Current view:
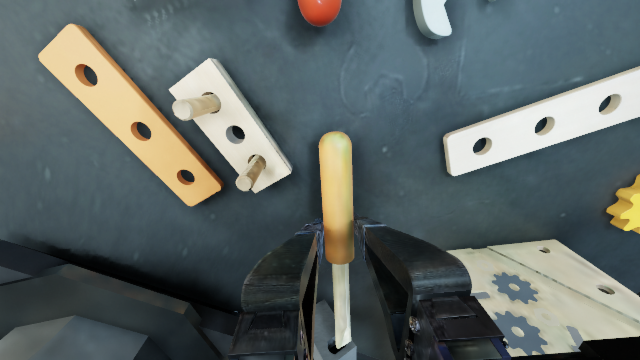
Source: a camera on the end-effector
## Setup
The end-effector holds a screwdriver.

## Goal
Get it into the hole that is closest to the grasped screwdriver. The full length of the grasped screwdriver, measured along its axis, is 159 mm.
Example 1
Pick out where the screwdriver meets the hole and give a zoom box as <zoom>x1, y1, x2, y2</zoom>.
<zoom>310, 260, 410, 360</zoom>
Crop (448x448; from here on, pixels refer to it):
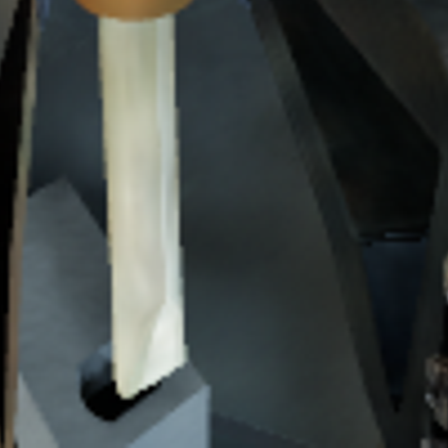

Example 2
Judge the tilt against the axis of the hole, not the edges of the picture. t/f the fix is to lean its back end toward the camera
true

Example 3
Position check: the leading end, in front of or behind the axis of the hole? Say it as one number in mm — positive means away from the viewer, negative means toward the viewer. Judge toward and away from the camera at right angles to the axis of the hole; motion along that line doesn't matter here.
-4.2

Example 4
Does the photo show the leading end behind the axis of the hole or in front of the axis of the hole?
In front

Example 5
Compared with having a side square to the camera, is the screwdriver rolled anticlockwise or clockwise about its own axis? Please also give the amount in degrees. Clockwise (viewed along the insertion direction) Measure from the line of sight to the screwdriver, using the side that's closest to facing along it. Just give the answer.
Anticlockwise, 32.6 degrees

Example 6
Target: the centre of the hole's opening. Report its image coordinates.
[119, 374]

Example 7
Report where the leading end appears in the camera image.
[150, 375]

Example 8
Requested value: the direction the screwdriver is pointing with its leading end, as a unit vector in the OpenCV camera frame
[0.06, 0.97, 0.24]

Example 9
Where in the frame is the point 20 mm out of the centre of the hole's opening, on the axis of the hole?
[114, 307]

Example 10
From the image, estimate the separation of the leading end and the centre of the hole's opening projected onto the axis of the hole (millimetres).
7.9 mm

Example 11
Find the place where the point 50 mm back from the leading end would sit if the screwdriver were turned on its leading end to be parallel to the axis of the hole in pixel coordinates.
[143, 182]

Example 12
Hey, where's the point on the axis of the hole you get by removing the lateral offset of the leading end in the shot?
[117, 349]

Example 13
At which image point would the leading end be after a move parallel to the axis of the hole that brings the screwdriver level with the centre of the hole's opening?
[151, 401]
